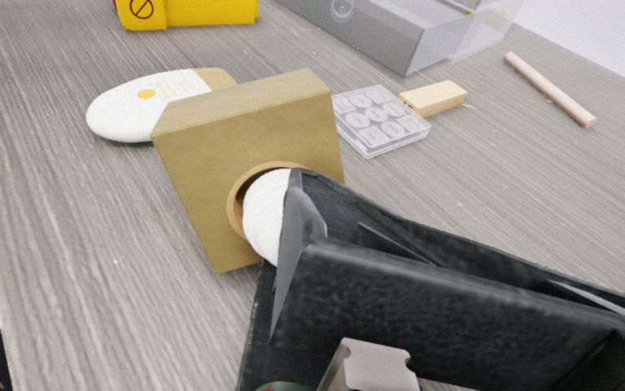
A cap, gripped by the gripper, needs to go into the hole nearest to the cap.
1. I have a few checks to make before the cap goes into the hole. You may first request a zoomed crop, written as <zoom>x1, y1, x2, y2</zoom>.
<zoom>200, 120, 400, 320</zoom>
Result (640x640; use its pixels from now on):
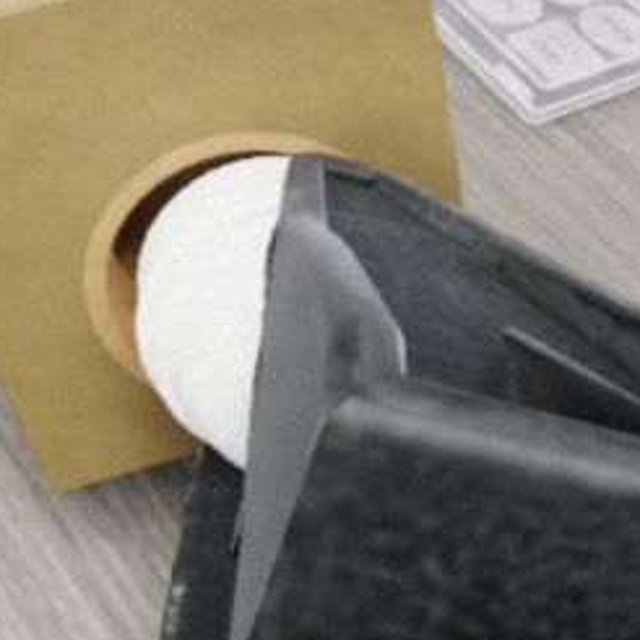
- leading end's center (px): (268, 272)
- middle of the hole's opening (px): (250, 279)
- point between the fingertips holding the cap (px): (359, 330)
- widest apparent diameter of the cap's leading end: 260 px
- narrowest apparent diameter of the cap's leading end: 218 px
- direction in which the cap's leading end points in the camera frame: [-0.22, -0.49, 0.84]
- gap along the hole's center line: 0 mm
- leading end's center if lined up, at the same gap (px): (250, 280)
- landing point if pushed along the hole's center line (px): (268, 270)
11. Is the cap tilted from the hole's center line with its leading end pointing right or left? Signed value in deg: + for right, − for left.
-1
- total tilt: 1°
